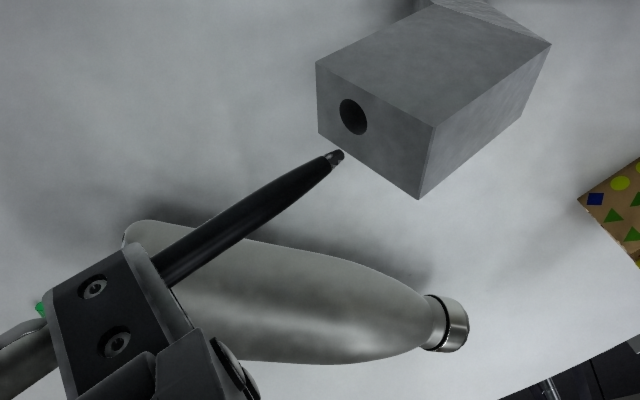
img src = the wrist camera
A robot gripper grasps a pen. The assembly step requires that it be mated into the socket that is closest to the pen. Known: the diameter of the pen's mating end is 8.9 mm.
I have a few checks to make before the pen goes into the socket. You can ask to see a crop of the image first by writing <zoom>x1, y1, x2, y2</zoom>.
<zoom>270, 40, 440, 210</zoom>
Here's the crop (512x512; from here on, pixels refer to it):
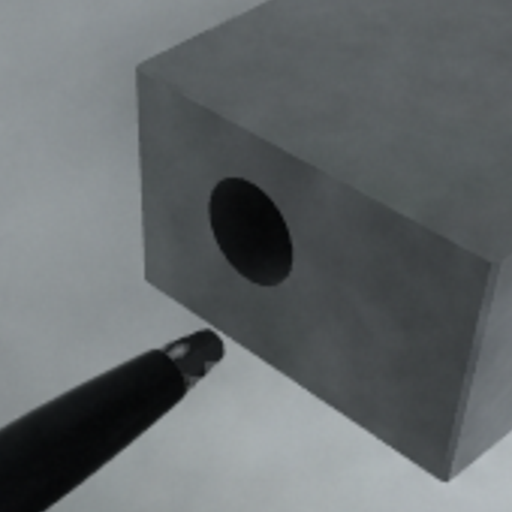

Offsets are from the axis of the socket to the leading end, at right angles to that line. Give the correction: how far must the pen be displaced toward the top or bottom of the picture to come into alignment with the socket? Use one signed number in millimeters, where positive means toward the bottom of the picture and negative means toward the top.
-7.6 mm

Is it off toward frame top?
No

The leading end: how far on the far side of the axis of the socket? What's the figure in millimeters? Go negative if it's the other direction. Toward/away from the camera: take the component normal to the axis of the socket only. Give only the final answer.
-0.6

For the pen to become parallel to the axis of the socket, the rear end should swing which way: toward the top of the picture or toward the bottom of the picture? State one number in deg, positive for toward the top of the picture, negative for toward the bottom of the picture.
0

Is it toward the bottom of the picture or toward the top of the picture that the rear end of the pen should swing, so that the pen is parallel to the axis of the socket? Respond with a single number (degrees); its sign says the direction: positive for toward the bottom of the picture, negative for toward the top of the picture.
0

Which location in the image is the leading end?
(215, 341)

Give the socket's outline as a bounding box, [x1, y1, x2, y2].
[209, 177, 292, 286]

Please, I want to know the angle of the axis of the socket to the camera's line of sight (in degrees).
54°

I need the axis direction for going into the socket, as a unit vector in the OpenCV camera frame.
[0.74, -0.52, 0.43]

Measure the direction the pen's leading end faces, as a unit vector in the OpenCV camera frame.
[0.74, -0.52, 0.42]

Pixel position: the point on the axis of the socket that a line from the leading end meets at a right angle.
(173, 279)
